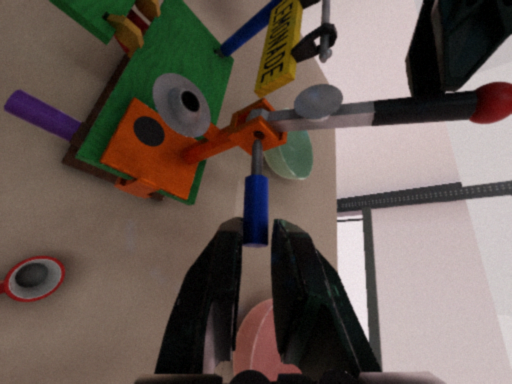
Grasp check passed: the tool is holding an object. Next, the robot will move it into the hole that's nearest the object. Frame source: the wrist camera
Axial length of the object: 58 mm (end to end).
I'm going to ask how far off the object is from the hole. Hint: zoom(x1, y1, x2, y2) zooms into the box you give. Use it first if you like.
zoom(220, 100, 320, 200)
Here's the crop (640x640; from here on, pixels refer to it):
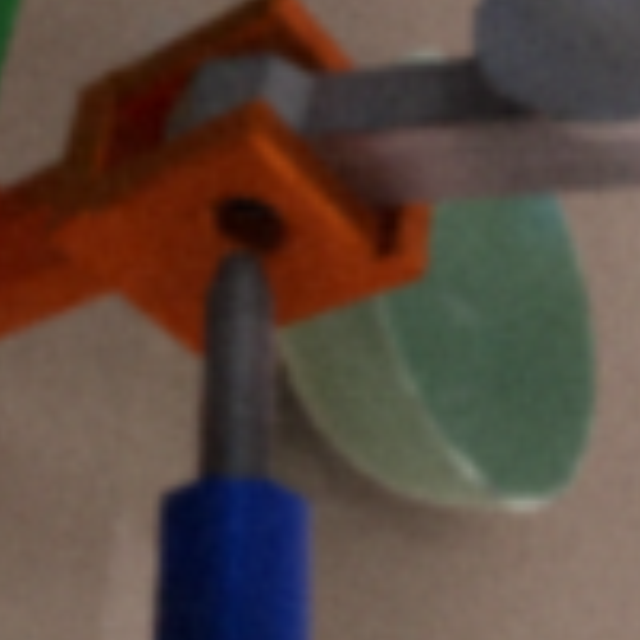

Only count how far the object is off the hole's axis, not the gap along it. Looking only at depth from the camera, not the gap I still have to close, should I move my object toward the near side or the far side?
Toward the far side.

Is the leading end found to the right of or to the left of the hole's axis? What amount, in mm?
0.0 mm

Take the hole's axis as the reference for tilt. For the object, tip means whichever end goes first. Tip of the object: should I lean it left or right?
Right.

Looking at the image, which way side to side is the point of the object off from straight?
Left
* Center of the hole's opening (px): [246, 226]
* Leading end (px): [240, 260]
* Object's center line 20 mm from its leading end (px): [235, 461]
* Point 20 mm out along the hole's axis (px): [211, 414]
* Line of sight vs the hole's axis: 52°
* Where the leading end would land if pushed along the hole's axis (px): [249, 213]
